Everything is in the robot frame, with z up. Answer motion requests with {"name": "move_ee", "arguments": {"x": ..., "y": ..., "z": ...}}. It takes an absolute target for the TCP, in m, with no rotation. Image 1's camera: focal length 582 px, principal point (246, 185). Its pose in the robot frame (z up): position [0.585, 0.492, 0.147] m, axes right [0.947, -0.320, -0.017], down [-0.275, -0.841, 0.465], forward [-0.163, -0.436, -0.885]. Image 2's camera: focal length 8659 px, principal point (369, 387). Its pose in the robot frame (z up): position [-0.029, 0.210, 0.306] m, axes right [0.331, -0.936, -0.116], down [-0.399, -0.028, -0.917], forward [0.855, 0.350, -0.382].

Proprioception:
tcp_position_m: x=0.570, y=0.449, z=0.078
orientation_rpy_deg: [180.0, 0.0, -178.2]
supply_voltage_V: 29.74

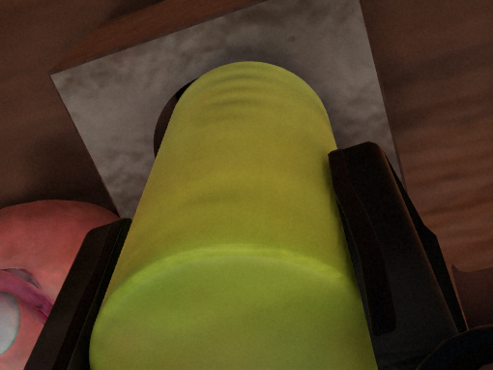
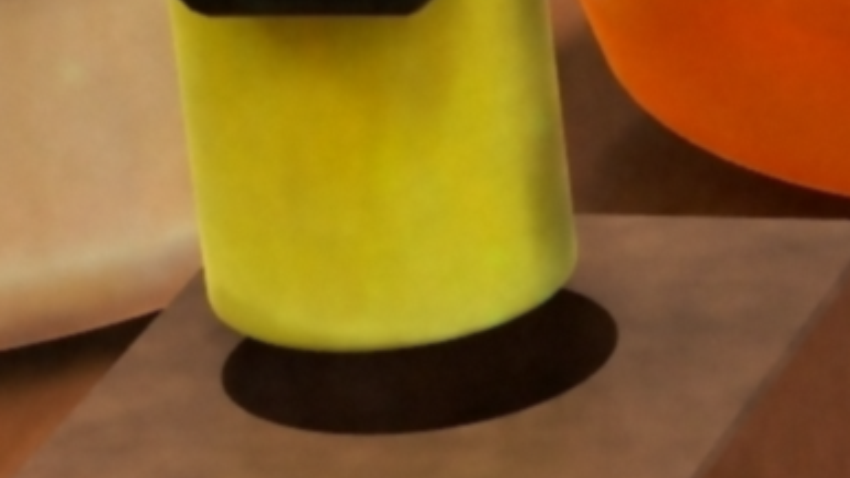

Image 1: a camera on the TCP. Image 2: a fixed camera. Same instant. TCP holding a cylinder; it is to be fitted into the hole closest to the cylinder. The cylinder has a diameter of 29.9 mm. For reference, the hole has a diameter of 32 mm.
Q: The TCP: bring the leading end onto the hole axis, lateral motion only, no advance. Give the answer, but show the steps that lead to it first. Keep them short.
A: Now at x=0.570, y=0.449, z=0.078
Move by x=-0.004, y=-0.003, z=0.000
x: 0.570 - 0.004 = 0.566
y: 0.449 - 0.003 = 0.446
z: 0.078 + 0.000 = 0.078
Final answer: {"name": "move_ee", "arguments": {"x": 0.566, "y": 0.446, "z": 0.078}}
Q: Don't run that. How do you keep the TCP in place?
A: {"name": "move_ee", "arguments": {"x": 0.570, "y": 0.449, "z": 0.078}}
